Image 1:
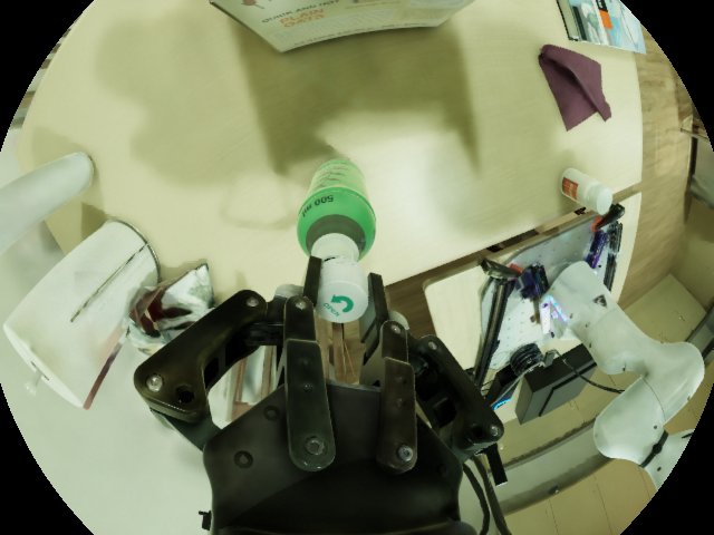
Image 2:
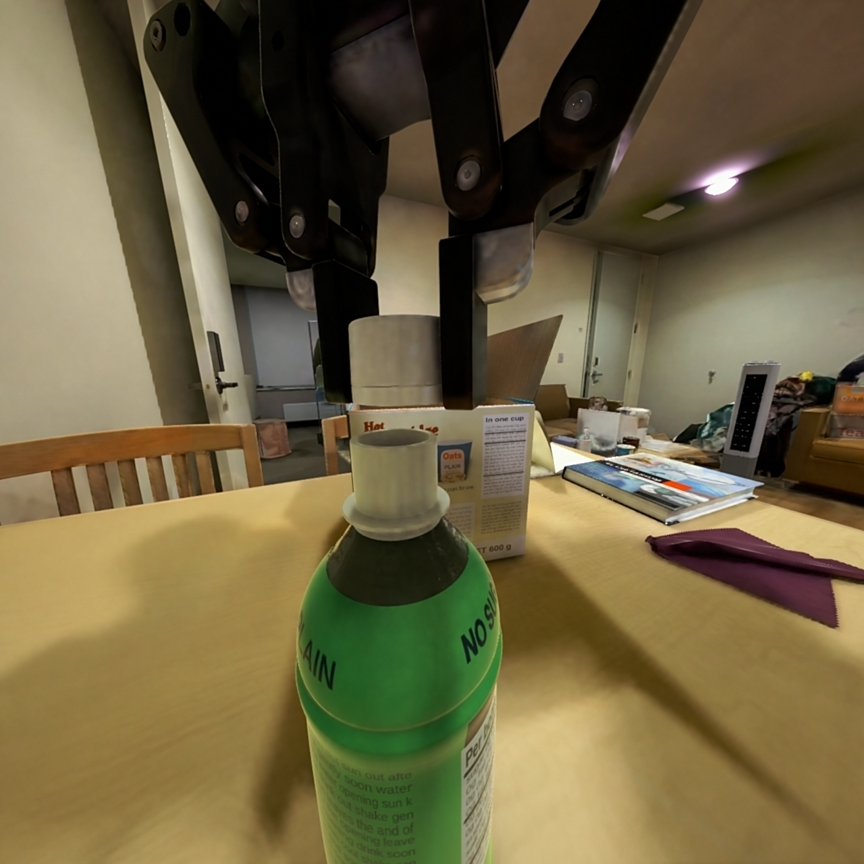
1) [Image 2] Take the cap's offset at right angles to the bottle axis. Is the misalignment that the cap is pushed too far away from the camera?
Yes
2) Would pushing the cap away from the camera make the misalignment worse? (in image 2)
Yes
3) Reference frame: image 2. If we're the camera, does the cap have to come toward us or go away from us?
toward us
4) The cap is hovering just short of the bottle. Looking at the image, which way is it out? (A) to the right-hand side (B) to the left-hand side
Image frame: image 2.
A
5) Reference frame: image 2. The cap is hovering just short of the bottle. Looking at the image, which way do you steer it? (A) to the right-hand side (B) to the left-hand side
B
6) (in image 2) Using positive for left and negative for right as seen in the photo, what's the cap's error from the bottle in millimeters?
-4.3 mm
